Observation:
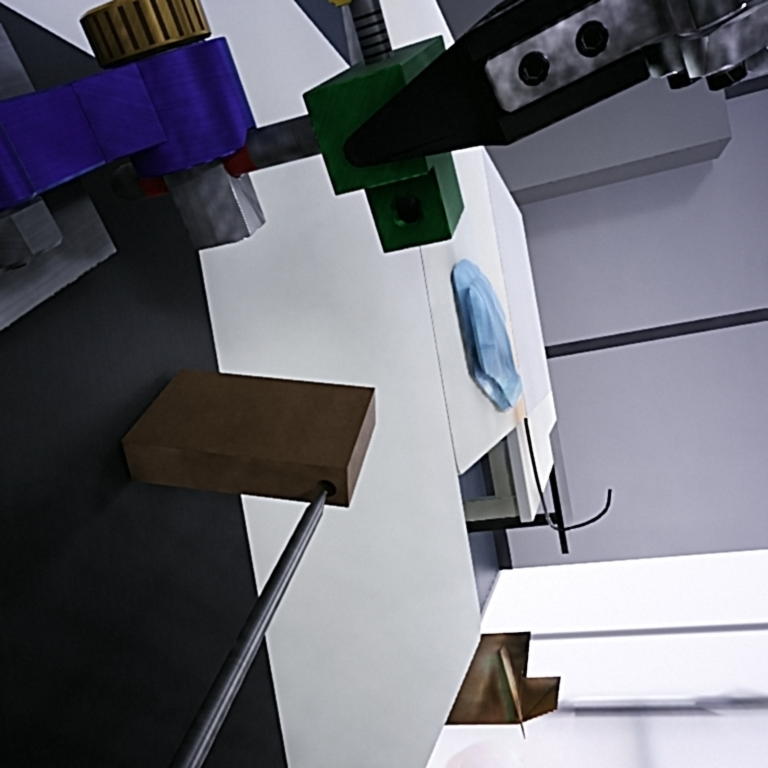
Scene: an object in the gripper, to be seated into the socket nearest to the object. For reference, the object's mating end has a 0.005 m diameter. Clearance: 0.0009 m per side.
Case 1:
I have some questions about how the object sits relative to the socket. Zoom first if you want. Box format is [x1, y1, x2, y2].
[230, 470, 400, 640]
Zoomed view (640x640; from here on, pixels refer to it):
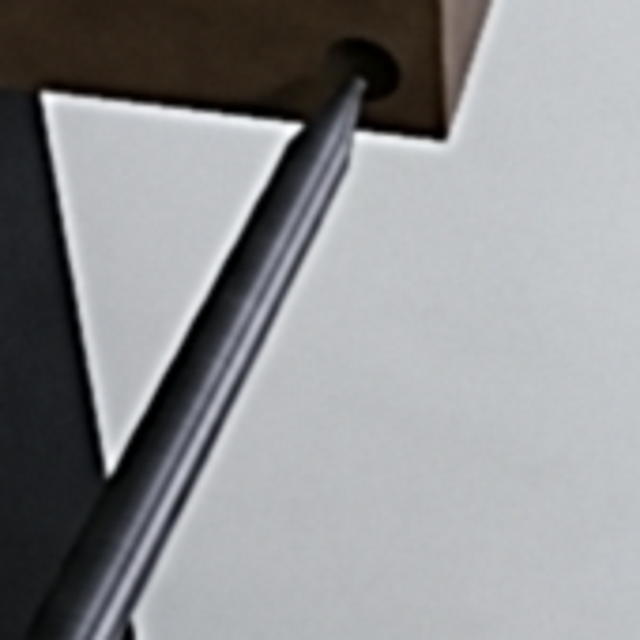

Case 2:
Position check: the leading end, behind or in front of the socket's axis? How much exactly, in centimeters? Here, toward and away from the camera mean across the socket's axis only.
0.3 cm in front

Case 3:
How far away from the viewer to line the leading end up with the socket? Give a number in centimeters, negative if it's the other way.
0.3

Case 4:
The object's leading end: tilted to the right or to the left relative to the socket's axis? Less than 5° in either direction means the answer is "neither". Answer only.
neither

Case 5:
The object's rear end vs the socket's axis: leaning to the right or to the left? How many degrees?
4° left

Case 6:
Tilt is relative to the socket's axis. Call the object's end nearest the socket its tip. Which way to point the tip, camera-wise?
Toward the camera.

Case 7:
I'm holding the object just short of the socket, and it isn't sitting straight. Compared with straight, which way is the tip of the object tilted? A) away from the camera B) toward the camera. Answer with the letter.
A

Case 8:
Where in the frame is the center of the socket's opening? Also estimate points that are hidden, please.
(360, 69)

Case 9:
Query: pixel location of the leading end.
(356, 80)

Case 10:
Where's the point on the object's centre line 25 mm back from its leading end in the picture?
(261, 267)

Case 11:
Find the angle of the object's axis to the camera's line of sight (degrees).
35

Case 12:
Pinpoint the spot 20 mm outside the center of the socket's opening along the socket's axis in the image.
(293, 247)

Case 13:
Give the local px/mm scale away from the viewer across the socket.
9.0

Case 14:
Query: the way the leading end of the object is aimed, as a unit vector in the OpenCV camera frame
[0.18, -0.38, 0.91]

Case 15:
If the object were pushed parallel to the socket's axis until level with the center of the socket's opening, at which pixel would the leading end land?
(371, 40)

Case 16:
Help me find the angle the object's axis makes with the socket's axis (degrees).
10
